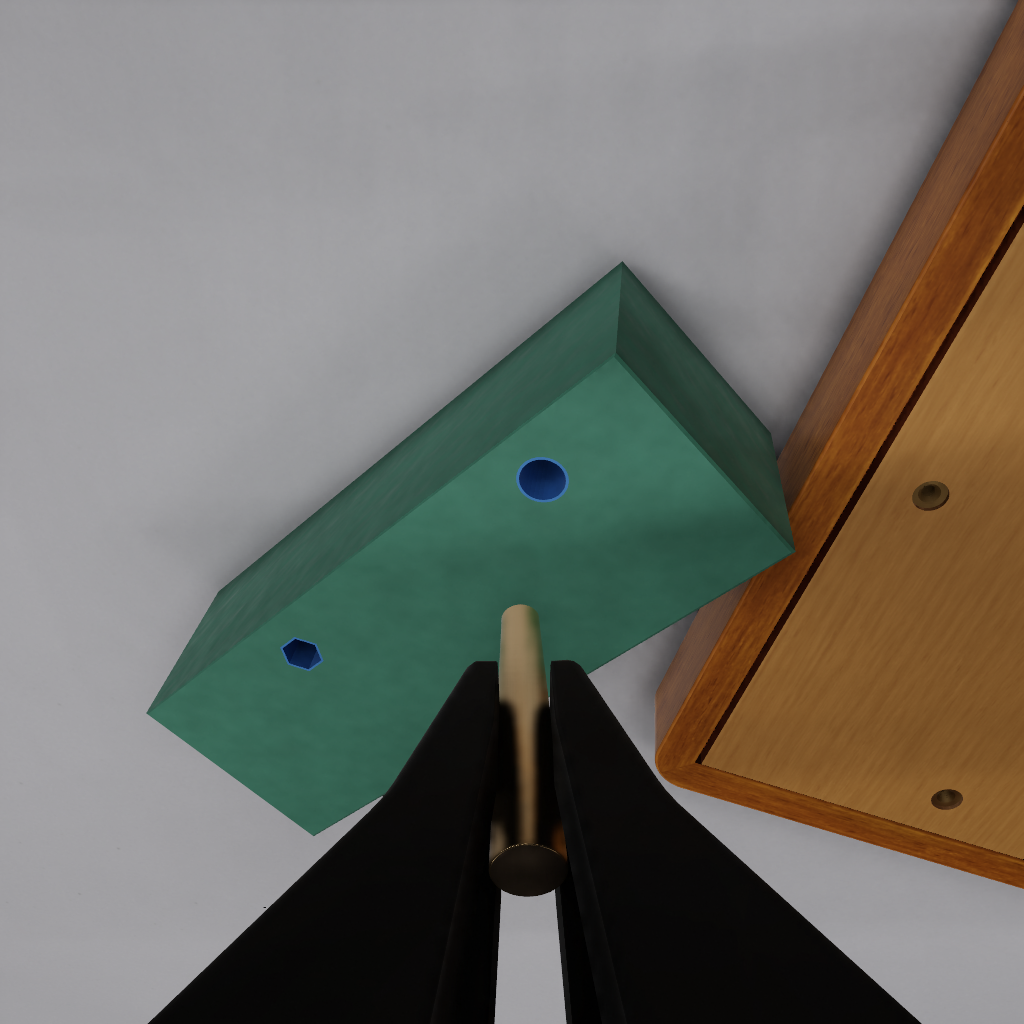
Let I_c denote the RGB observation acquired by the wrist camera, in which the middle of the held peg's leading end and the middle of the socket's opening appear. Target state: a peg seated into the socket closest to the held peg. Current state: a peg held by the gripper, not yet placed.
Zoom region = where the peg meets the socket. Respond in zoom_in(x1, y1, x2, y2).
zoom_in(290, 440, 810, 960)
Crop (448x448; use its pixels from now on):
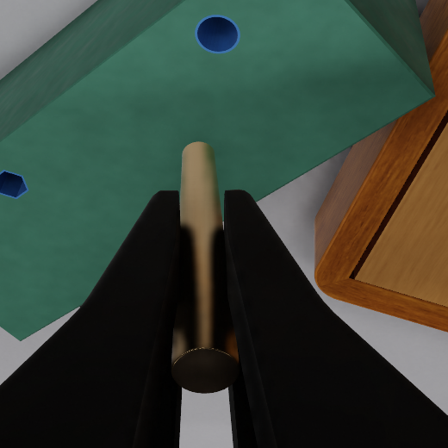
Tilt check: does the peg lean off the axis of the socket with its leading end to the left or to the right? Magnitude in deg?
left, 7°
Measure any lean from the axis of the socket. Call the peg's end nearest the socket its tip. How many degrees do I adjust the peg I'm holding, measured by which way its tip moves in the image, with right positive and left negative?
7°
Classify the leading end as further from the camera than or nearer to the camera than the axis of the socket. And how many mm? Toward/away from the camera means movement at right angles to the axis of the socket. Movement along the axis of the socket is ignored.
further, 2.2 mm
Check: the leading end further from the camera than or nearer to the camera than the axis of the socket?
further
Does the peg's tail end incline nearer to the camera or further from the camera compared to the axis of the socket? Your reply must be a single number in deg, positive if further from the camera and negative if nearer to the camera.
-4
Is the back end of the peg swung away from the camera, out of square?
No
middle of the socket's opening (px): x=217, y=34
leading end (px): x=198, y=155
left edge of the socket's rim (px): x=197, y=31
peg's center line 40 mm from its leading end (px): x=205, y=366
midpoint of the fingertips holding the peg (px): x=202, y=224
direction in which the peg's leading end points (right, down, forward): [-0.01, -0.51, 0.86]
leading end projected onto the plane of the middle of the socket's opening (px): x=217, y=44
